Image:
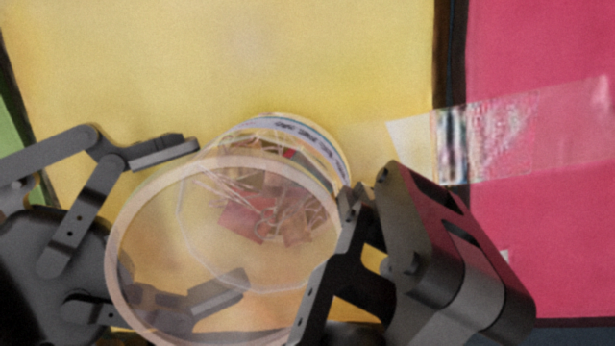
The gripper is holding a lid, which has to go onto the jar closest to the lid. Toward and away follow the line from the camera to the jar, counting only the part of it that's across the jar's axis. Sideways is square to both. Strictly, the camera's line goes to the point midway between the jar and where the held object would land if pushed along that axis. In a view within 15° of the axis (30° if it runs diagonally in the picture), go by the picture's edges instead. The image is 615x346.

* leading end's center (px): (234, 255)
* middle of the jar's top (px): (257, 220)
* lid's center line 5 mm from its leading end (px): (234, 262)
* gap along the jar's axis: 37.2 mm
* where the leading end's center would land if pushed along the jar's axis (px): (256, 219)
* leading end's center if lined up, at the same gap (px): (236, 256)
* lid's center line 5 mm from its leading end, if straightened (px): (230, 261)
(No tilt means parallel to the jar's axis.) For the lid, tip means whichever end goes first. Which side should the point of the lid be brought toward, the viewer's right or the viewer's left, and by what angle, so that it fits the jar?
The viewer's right, 19°
